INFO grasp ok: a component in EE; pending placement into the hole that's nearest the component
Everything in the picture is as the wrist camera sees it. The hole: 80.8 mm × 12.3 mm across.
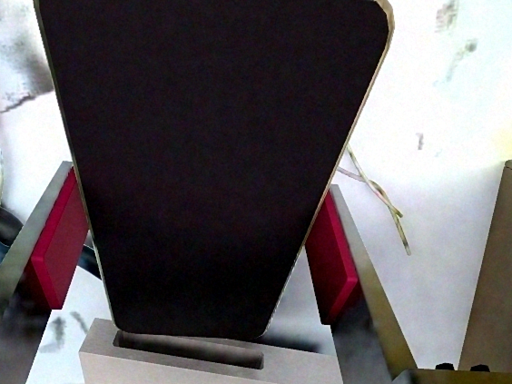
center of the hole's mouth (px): (189, 348)
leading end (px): (190, 328)
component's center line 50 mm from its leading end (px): (195, 275)
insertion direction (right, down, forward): [-0.11, 0.75, 0.65]
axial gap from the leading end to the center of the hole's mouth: 5 mm
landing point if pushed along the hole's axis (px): (189, 335)

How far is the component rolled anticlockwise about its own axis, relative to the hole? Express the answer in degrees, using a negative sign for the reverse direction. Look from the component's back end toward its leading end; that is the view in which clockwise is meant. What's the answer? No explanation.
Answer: +7

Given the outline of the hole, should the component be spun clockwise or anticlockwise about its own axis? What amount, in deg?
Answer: clockwise, 7°

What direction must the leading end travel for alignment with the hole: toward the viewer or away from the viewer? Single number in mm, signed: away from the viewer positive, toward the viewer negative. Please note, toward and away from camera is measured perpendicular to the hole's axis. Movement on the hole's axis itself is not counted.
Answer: -9

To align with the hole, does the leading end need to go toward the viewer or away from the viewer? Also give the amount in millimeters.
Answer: toward, 9 mm

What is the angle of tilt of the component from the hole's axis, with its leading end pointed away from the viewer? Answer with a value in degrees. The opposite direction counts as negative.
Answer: +11

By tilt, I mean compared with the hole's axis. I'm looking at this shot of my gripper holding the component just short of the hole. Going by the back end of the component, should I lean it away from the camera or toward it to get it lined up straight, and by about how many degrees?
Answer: Away from the camera, 11°
